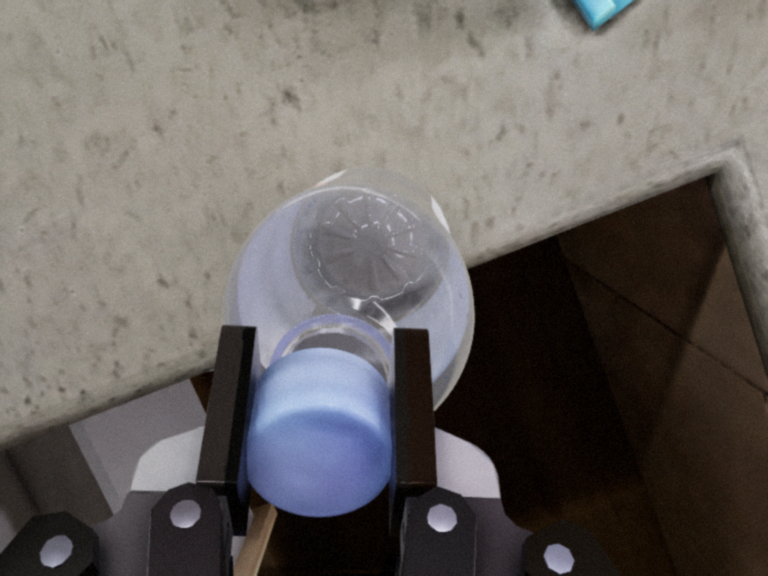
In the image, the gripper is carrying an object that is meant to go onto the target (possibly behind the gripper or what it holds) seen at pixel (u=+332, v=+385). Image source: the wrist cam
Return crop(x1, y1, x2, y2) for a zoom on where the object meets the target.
crop(210, 230, 470, 490)
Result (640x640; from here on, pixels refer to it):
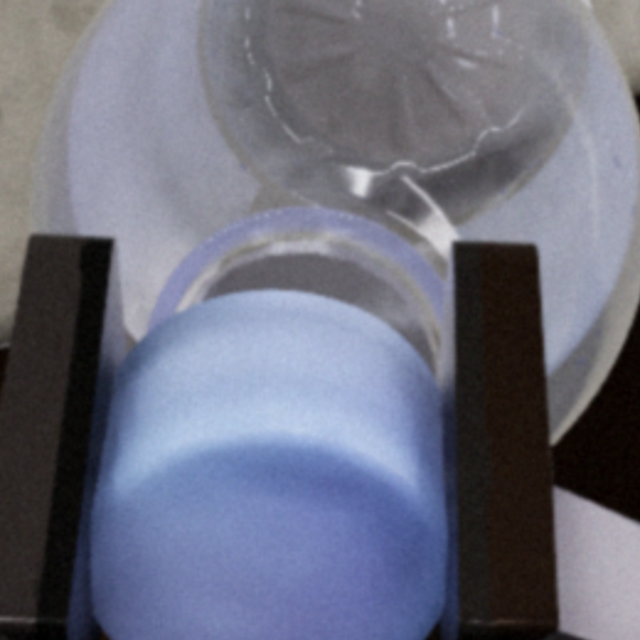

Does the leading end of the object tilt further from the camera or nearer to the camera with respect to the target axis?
Nearer

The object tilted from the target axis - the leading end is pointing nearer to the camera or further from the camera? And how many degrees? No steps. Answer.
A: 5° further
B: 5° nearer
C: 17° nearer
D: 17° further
C

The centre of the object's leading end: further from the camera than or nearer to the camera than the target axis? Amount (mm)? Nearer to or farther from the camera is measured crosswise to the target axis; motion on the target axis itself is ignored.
Further, 2.7 mm

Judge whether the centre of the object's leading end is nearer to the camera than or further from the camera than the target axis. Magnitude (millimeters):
Further, 2.7 mm

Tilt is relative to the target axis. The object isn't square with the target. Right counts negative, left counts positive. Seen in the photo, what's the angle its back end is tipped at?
-7°

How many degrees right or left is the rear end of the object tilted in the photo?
7° right.

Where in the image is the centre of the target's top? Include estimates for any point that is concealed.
x=302, y=383

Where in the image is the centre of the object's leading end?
x=275, y=430

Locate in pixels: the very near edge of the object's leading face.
x=320, y=292

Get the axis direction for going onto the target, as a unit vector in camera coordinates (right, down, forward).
[0.02, -0.20, 0.98]

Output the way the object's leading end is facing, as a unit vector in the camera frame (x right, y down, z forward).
[-0.03, -0.49, 0.87]

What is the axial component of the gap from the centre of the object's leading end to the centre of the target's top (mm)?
6.0 mm

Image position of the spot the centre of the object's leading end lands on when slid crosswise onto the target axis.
x=296, y=406

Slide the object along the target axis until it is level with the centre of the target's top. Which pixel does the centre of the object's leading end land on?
x=282, y=407
